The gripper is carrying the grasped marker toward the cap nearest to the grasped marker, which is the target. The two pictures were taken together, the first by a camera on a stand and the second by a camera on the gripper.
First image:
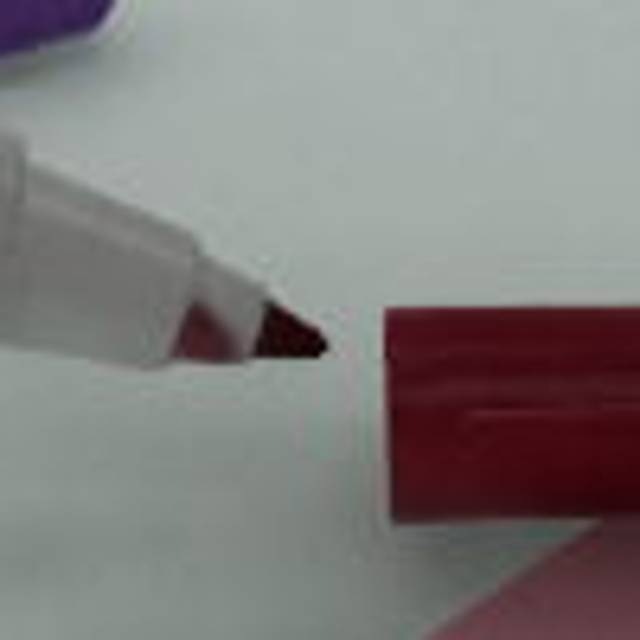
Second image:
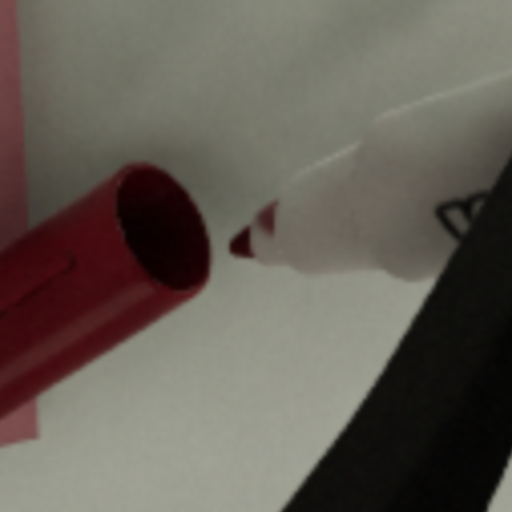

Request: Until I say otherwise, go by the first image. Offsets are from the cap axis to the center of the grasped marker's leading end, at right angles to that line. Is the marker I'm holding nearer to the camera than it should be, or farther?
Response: It's farther than it should be.
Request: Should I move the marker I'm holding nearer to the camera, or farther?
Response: I should move it nearer.
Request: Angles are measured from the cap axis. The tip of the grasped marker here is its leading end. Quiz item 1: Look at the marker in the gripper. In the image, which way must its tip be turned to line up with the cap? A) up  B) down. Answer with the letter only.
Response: A
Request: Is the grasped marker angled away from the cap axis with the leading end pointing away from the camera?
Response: yes
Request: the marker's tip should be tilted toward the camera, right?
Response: yes
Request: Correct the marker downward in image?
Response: Yes
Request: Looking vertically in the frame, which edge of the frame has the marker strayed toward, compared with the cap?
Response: The top edge
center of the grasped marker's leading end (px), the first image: [331, 349]
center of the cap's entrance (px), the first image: [387, 417]
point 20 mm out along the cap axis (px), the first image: [106, 424]
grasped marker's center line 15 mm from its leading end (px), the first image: [134, 291]
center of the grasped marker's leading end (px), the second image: [229, 248]
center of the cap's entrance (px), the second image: [164, 227]
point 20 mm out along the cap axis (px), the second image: [325, 121]
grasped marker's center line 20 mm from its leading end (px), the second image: [370, 205]
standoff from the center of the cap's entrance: 3.9 mm
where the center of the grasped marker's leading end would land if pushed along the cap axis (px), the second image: [198, 269]
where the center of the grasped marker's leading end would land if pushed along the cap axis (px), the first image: [386, 348]
